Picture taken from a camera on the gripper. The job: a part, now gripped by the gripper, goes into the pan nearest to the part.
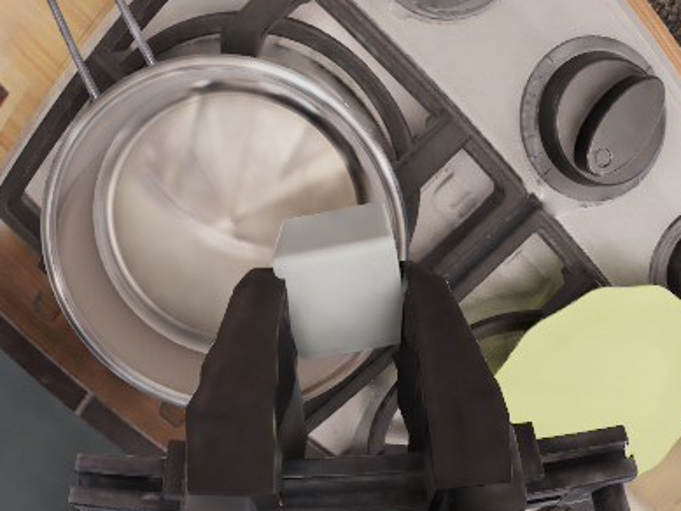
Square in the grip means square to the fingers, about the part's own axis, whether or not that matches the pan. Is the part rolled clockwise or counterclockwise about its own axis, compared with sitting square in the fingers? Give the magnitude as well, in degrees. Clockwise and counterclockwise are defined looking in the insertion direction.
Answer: Counterclockwise, 9°
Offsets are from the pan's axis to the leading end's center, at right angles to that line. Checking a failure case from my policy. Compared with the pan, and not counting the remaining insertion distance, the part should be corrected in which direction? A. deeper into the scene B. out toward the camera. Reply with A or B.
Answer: A
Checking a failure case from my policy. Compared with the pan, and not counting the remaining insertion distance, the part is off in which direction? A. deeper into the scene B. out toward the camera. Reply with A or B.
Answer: B
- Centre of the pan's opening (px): x=213, y=253
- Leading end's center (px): x=342, y=257
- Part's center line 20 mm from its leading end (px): x=344, y=292
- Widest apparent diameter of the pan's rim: 350 px
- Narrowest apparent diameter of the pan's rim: 328 px
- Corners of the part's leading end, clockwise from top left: x=281, y=219, x=383, y=199, x=400, y=292, x=303, y=310
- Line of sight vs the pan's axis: 23°
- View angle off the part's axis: 21°
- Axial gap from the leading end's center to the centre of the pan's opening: 6 mm
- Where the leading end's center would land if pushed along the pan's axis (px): x=341, y=249
